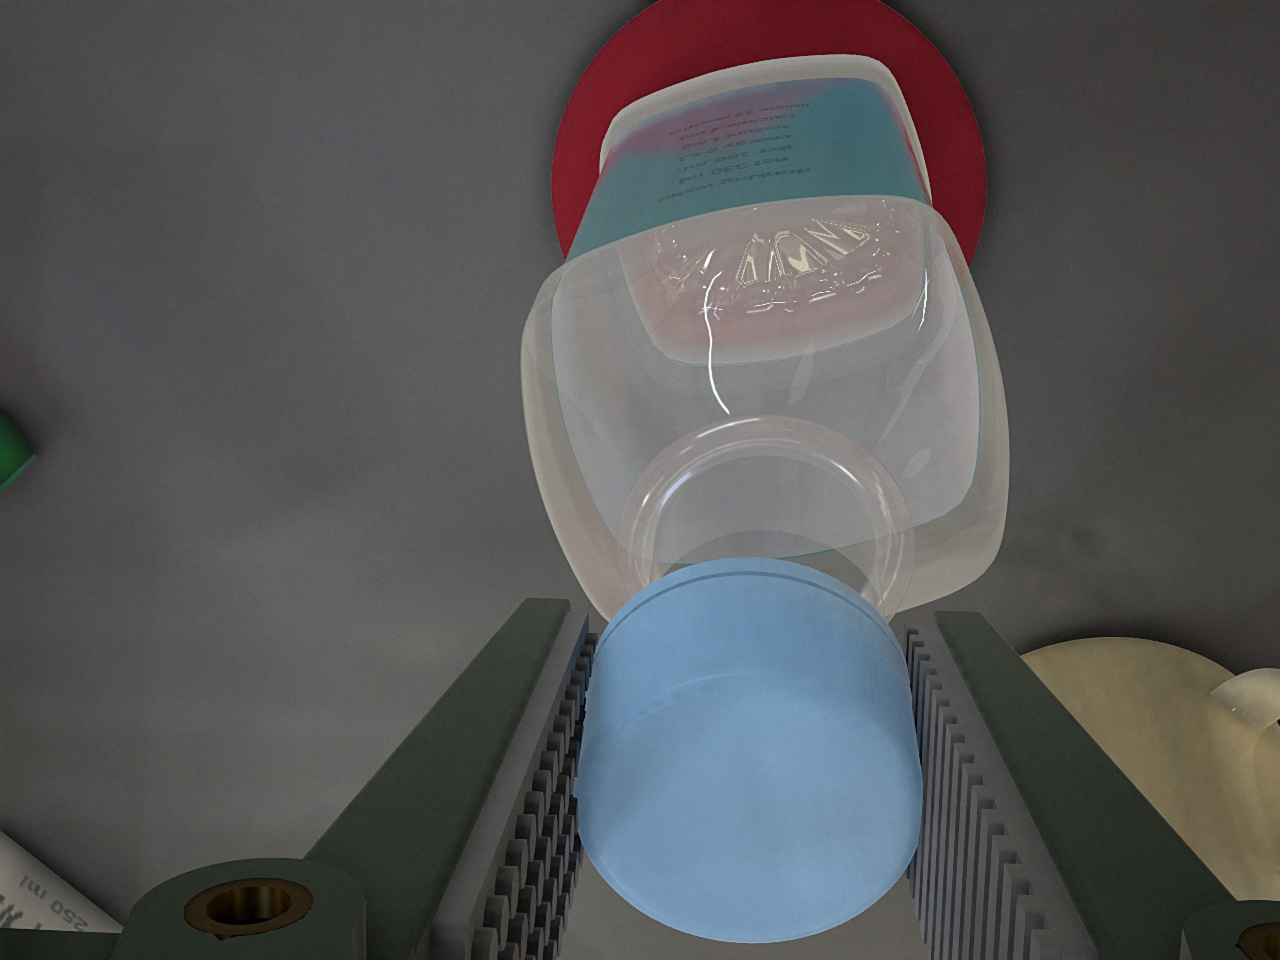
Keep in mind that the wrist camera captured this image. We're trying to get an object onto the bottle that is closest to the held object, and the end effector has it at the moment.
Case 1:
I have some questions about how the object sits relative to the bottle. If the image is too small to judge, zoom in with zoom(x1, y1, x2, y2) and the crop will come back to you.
zoom(450, 330, 1080, 960)
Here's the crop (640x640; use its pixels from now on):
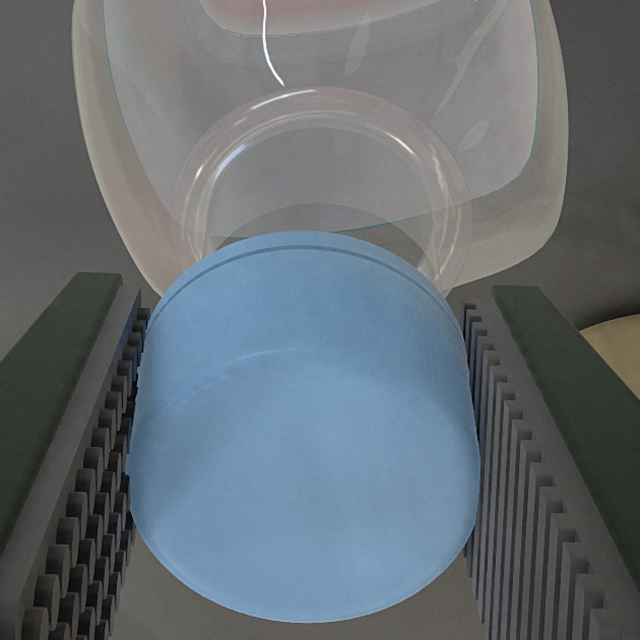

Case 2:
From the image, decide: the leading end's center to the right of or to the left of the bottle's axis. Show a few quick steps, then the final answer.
Leading end at (302, 367), bottle at (319, 228)
Gap along the axis ≈ 24.4 mm
Pushed straight on, it lands at (305, 241)
Its miss has a component of 13.8 px left
Scale that way ≈ 9.02 px/mm
Offset = 13.8 / 9.02 = 1.5 mm
Final answer: left

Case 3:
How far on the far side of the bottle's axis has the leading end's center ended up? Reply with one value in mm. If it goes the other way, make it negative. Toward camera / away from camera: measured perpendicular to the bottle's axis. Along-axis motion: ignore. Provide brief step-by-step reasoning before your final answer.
Leading end at (302, 367), bottle at (319, 228)
Gap along the axis ≈ 24.4 mm
Pushed straight on, it lands at (305, 241)
Its miss has a component of 13.4 px to the far side
Scale that way ≈ 7.82 px/mm
Offset = 13.4 / 7.82 = 1.7 mm
Final answer: 1.7

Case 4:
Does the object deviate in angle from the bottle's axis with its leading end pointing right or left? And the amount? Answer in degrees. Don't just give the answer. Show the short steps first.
Leading end at (302, 367)
10 mm back along its center line: (302, 433)
If it were straight, that would be at (301, 431)
The difference has a component of 1.4 px right
At about 11.03 px/mm, that's 1.4 / 11.03 = 0.1 mm
Its back end leans asin(0.1 / 10) = 1° that way, so its leading end points left
Final answer: left, 1 degree

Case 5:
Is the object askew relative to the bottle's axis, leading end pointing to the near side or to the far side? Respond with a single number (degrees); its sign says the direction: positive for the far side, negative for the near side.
-1
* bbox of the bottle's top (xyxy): [169, 90, 472, 354]
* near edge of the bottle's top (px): (322, 89)
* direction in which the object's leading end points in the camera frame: [0.07, -0.47, 0.88]
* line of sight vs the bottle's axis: 29 degrees
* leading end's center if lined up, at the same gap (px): (318, 353)
